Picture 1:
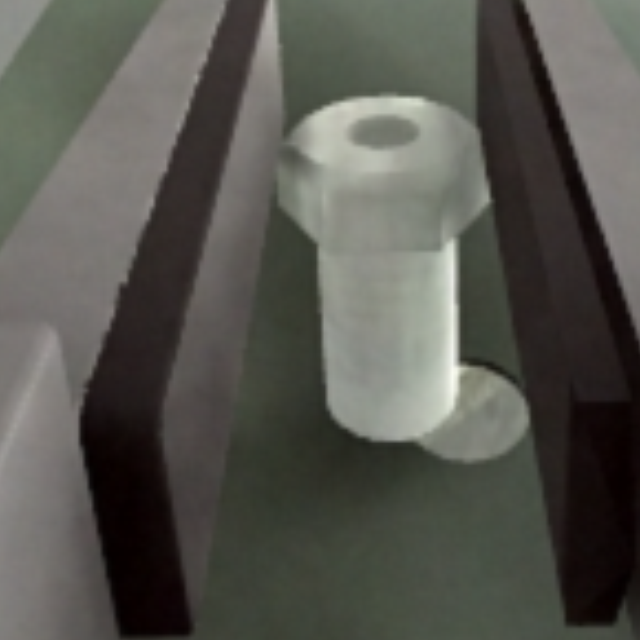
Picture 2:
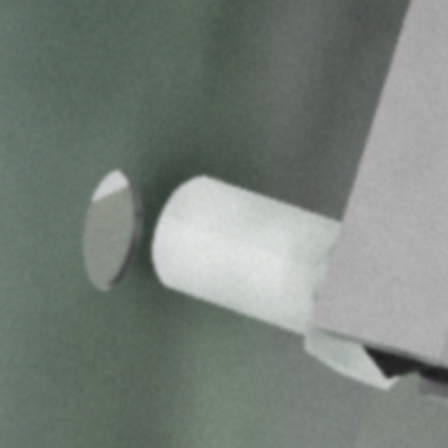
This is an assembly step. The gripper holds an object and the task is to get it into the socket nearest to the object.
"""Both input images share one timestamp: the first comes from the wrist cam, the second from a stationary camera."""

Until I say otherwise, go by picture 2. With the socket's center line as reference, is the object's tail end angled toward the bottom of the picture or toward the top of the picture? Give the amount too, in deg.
9 deg down
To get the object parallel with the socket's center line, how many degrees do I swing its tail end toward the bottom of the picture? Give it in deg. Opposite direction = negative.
-9
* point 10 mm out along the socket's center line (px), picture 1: (466, 323)
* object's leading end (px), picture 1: (391, 400)
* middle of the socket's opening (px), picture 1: (465, 407)
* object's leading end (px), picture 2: (181, 230)
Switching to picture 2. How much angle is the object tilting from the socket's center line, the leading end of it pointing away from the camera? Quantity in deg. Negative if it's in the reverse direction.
+2
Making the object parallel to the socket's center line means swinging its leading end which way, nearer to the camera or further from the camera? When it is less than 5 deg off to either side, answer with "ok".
ok
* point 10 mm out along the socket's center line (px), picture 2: (206, 245)
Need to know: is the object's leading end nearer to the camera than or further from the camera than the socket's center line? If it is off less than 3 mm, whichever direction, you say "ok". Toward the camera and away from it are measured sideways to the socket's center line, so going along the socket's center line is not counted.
further
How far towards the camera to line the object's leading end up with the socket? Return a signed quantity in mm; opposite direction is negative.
+7
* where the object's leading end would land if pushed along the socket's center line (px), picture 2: (147, 224)
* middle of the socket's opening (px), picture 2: (112, 230)
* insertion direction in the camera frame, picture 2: [-0.86, -0.15, 0.48]
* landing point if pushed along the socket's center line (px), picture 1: (392, 430)
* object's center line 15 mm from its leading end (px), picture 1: (386, 245)
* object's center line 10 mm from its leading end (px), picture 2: (271, 261)
